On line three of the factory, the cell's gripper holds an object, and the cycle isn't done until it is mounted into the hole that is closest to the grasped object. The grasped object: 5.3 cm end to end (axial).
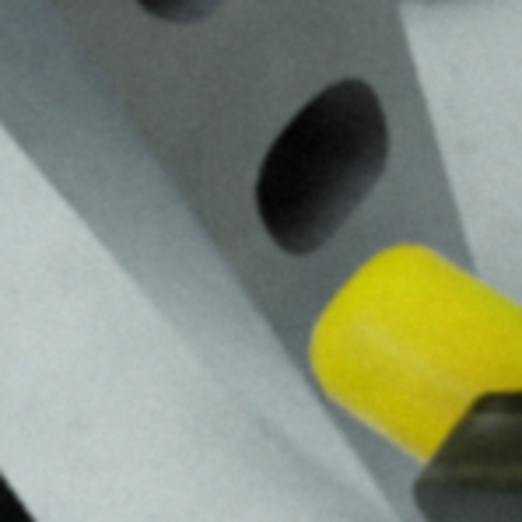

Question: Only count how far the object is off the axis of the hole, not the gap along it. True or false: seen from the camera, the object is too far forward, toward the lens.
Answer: True

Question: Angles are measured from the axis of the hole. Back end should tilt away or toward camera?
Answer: toward

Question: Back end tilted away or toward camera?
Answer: away

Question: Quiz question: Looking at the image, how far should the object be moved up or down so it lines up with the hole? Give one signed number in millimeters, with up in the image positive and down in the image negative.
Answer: +8.2 mm

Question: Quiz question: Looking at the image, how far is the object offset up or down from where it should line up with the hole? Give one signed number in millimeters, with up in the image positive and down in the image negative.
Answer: -8.2 mm

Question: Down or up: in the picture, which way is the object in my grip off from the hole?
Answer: down

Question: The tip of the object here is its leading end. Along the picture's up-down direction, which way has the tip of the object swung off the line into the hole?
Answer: Upward

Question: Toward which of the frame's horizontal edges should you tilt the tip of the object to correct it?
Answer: Toward the bottom edge

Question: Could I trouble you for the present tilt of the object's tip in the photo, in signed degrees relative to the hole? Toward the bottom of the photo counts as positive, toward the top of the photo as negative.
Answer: -2°
